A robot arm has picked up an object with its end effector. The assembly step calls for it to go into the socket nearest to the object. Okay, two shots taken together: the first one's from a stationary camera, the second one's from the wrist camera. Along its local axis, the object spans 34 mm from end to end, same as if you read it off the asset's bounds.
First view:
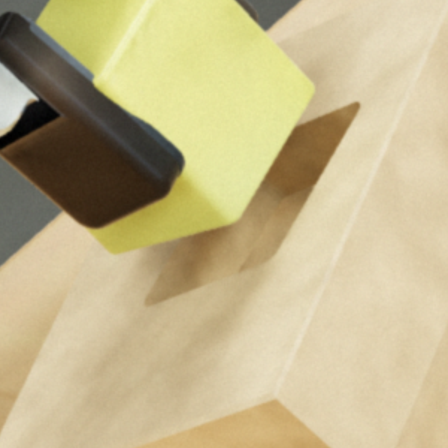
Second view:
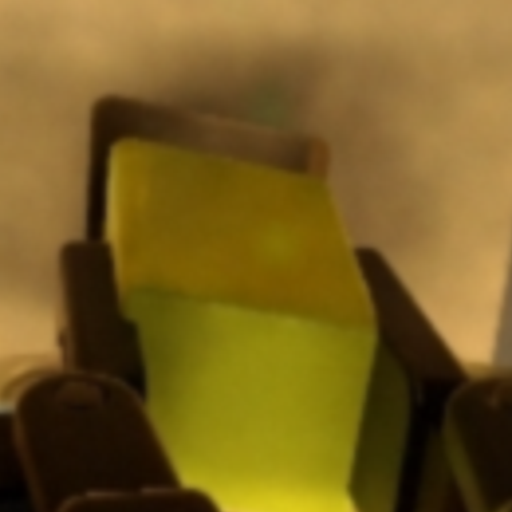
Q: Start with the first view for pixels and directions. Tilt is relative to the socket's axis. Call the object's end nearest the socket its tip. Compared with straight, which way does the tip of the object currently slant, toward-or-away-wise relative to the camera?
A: Away from the camera

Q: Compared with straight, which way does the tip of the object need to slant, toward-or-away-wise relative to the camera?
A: Toward the camera

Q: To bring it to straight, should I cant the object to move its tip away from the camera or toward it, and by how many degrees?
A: Tip toward the camera, 4.9°

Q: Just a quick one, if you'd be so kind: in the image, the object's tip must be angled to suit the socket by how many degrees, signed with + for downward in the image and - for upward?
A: -3.1°

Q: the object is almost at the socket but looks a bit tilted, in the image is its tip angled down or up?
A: its tip is angled down.

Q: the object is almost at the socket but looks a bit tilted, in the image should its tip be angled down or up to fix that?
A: its tip should be angled up.
